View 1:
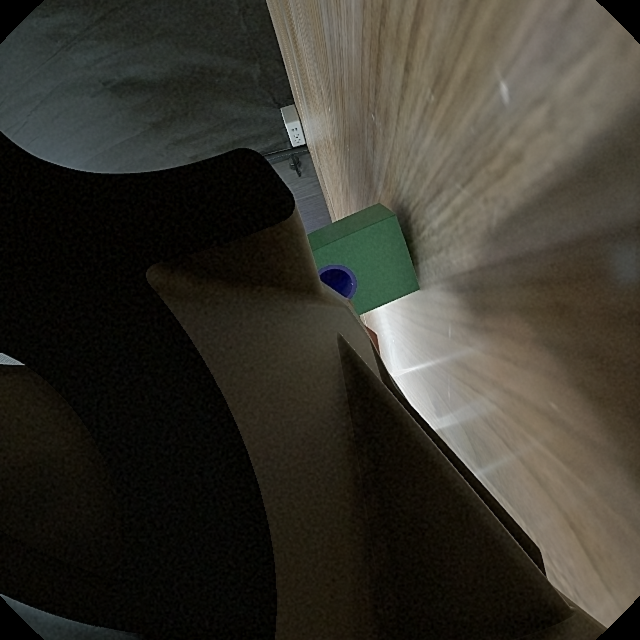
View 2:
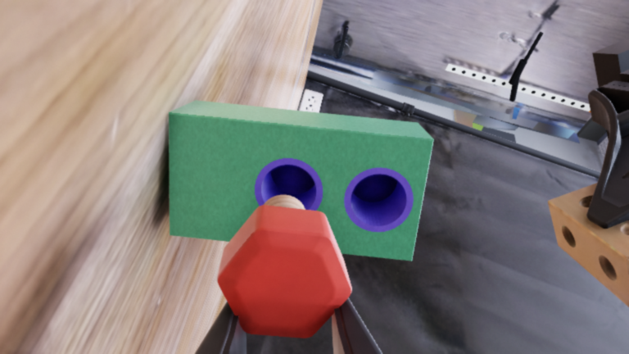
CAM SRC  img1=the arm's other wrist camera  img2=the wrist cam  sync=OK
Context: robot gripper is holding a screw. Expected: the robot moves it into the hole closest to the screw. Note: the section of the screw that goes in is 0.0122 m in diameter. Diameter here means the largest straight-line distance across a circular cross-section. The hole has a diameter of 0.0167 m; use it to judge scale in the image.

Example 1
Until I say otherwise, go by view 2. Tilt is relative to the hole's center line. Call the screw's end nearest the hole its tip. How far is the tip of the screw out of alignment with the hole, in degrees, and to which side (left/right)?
7 degrees, left
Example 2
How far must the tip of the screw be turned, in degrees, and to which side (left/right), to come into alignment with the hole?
7 degrees, right
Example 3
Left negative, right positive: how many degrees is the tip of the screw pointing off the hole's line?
-7°
